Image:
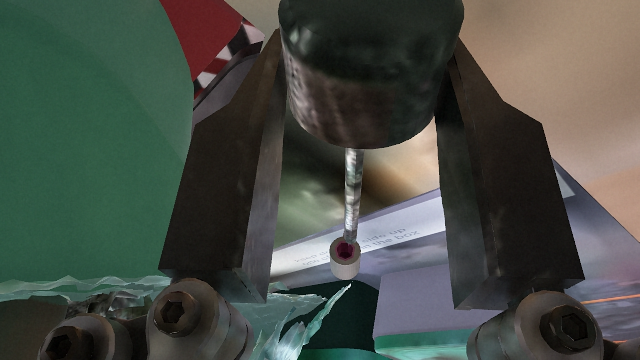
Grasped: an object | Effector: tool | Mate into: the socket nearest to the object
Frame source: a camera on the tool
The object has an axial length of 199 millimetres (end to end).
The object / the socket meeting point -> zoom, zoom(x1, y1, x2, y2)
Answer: zoom(310, 190, 410, 290)
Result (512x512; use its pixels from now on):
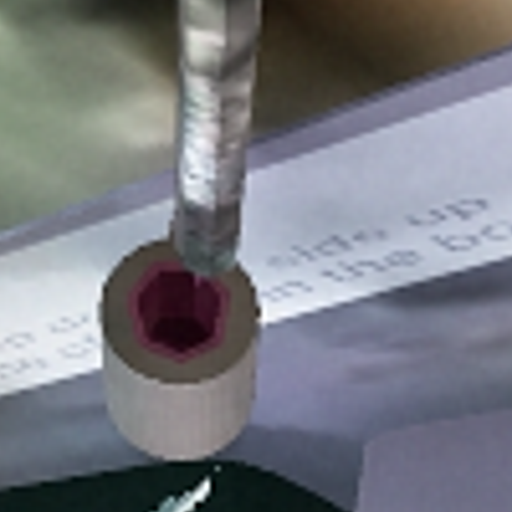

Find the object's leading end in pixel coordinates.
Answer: [207, 249]

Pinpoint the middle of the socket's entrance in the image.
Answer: [179, 309]

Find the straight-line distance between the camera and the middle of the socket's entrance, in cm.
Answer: 21.2 cm

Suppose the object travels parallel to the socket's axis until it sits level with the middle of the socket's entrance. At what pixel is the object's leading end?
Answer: [205, 295]

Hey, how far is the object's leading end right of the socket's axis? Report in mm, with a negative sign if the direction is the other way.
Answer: 2.7

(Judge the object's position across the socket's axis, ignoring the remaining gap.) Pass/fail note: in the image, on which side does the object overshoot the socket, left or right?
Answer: Right

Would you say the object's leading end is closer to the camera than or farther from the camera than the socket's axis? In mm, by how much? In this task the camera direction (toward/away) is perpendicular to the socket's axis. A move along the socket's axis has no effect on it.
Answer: 1.6 mm farther

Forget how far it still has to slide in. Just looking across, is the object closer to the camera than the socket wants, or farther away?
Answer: farther away

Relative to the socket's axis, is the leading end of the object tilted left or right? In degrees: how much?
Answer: 1 degree left

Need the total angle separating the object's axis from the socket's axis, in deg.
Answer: 1
